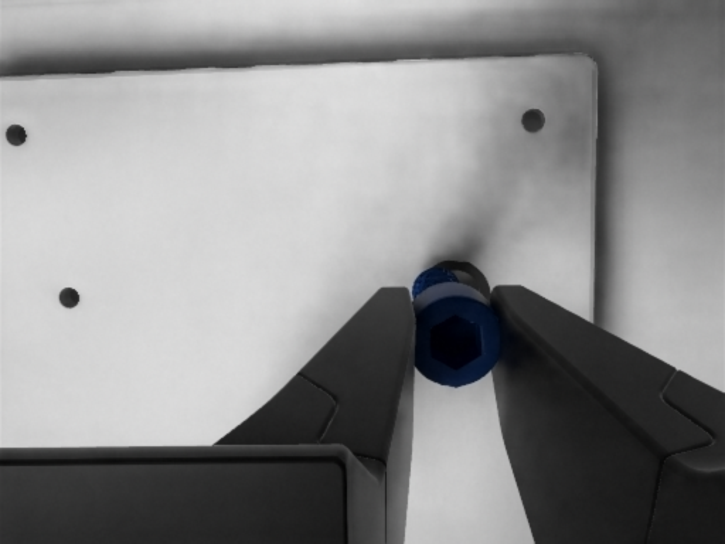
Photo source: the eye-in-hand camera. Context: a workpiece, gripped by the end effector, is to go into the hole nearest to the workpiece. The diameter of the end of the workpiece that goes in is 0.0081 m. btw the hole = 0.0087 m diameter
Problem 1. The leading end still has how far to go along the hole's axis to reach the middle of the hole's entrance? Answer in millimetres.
Unclear when looking along the axis: probably 2 to 16 mm. A look from the side would settle it.
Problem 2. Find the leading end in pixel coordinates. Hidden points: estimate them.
(436, 290)
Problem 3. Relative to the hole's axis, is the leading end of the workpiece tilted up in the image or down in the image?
up
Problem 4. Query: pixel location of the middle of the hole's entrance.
(454, 295)
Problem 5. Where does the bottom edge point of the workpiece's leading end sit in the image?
(435, 314)
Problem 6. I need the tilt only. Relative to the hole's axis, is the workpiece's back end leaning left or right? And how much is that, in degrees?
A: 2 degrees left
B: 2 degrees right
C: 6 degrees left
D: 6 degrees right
D
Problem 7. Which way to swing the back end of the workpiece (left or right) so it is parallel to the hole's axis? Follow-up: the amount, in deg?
left, 6 degrees
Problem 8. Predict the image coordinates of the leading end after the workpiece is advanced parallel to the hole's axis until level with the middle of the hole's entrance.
(436, 287)
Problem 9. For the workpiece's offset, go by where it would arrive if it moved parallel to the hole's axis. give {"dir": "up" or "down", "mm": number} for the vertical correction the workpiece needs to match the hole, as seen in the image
{"dir": "down", "mm": 1.4}
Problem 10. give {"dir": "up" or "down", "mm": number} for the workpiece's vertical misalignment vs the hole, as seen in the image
{"dir": "up", "mm": 1.4}
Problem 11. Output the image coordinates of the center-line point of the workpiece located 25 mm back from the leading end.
(453, 335)
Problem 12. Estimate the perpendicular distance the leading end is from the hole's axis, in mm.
3.4 mm
